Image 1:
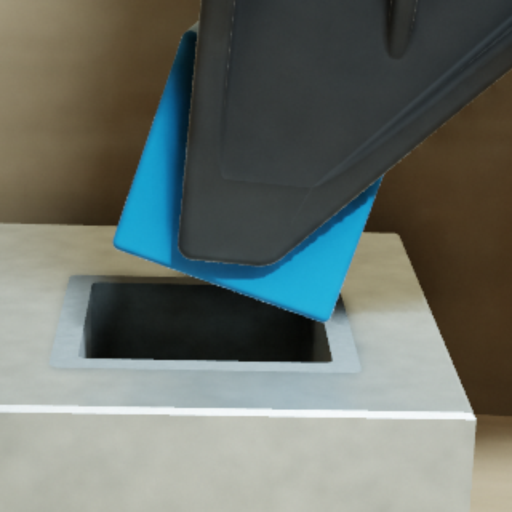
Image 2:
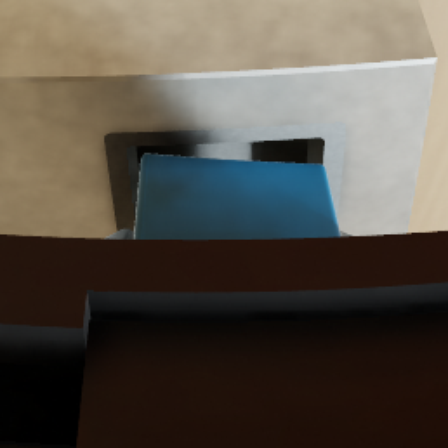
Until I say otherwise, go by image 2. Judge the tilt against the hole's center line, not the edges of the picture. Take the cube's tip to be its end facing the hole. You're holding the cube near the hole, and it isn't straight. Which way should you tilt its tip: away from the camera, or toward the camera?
toward

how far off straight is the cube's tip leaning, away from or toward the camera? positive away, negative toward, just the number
+17°

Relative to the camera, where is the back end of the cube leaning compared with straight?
Toward the camera

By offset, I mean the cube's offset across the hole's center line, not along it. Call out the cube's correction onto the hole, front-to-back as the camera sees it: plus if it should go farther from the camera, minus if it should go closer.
+3 mm

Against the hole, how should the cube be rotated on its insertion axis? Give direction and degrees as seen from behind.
Anticlockwise 7°

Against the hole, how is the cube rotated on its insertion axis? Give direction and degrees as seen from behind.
Clockwise 7°
